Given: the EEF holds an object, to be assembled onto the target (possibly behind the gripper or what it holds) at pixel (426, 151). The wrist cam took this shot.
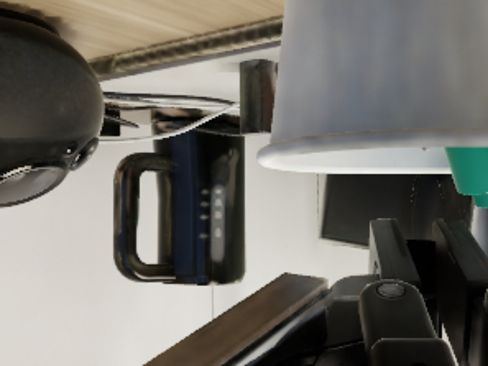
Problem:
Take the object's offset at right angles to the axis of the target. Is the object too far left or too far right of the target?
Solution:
left

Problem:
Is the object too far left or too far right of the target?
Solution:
left

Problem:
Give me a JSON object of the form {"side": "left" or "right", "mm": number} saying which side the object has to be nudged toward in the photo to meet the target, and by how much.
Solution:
{"side": "right", "mm": 3.8}
